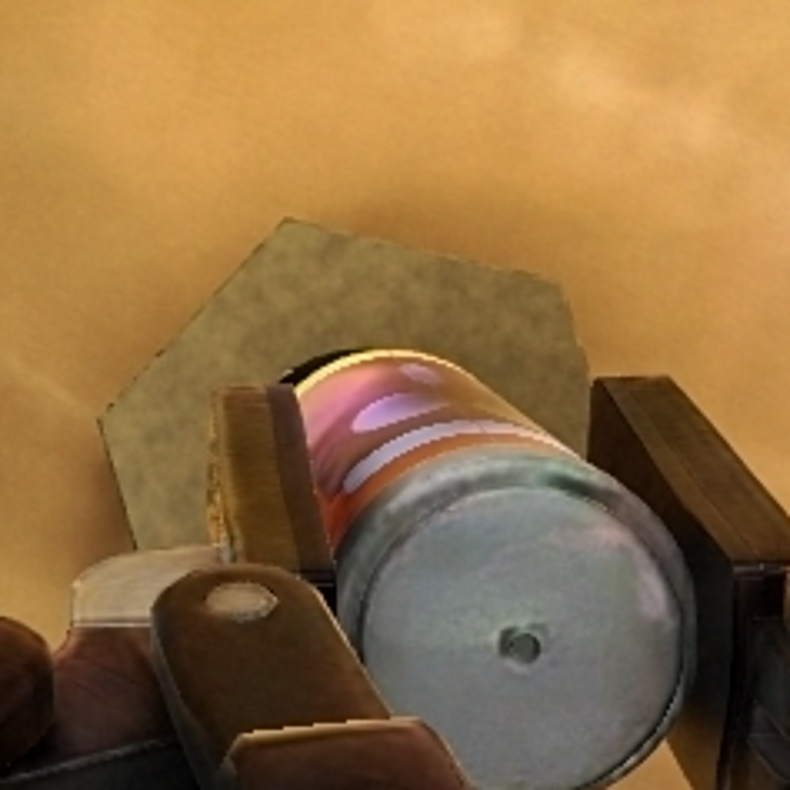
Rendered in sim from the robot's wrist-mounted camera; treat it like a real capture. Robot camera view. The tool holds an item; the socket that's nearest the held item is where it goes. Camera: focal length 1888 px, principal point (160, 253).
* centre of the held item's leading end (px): (389, 477)
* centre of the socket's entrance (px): (366, 485)
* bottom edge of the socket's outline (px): (367, 628)
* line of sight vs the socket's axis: 4°
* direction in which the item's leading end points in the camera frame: [-0.02, -0.11, 0.99]
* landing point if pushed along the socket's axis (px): (389, 471)
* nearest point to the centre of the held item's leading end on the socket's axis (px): (364, 492)
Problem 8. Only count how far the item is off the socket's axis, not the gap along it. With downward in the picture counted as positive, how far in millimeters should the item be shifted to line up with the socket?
+1.6 mm
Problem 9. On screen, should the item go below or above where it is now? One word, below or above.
below
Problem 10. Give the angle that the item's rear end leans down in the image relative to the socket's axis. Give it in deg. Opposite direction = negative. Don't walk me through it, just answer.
+9
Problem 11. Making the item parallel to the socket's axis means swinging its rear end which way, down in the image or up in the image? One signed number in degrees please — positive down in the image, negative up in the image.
-9
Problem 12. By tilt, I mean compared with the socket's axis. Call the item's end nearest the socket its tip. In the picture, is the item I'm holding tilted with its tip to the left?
Yes
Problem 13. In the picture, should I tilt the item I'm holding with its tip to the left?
No
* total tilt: 13°
